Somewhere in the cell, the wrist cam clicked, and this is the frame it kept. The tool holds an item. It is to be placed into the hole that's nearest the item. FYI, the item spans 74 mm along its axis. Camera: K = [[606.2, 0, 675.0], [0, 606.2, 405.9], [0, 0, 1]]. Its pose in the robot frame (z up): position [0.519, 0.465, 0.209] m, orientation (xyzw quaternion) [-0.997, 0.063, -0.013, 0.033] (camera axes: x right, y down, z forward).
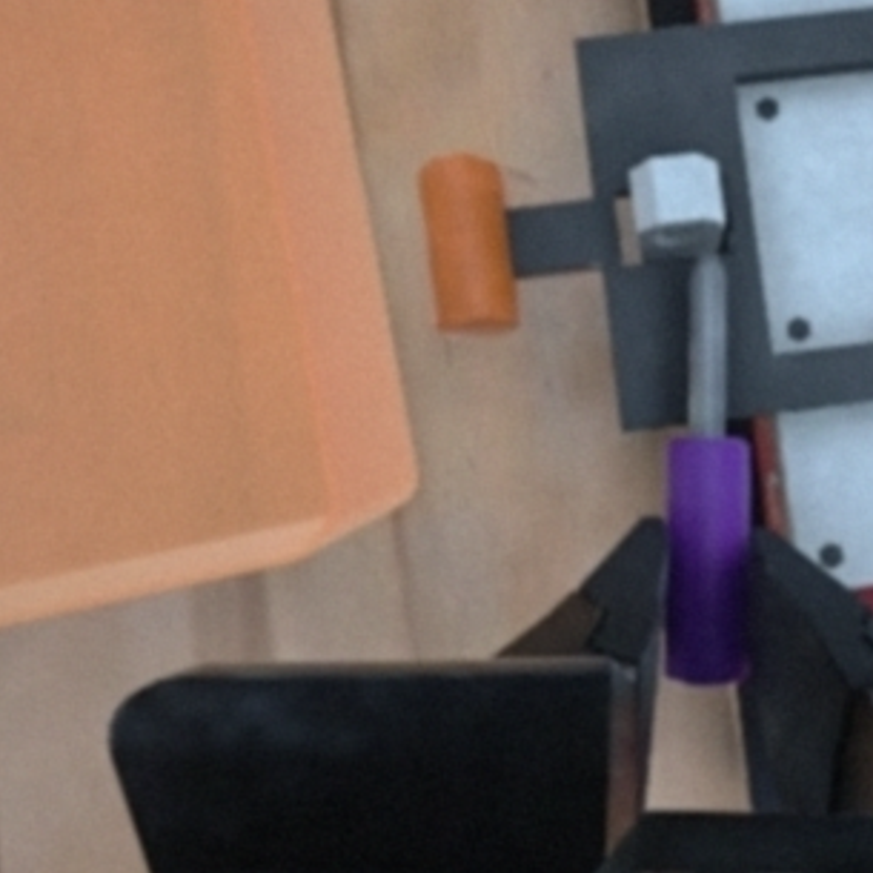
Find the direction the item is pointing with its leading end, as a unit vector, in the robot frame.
[0.14, 0.99, -0.06]
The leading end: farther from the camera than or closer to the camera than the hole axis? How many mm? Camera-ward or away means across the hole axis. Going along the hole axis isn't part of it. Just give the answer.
1.7 mm closer
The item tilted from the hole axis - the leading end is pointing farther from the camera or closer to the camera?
Farther
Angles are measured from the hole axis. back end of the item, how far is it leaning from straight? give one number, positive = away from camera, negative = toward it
-5°
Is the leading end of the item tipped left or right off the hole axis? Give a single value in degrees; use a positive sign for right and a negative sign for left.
8
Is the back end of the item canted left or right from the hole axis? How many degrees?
8° left
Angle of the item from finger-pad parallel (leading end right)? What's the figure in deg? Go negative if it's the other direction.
-1
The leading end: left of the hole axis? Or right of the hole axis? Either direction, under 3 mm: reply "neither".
Right
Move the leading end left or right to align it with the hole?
Left
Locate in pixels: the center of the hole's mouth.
(680, 236)
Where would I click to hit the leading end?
(708, 254)
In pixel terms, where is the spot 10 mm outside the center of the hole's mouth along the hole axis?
(687, 288)
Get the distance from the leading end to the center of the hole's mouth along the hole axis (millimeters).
4.7
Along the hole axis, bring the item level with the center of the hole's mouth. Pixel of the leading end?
(705, 229)
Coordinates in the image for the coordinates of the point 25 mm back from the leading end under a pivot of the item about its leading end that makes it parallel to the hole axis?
(726, 388)
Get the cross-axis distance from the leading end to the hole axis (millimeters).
5.0
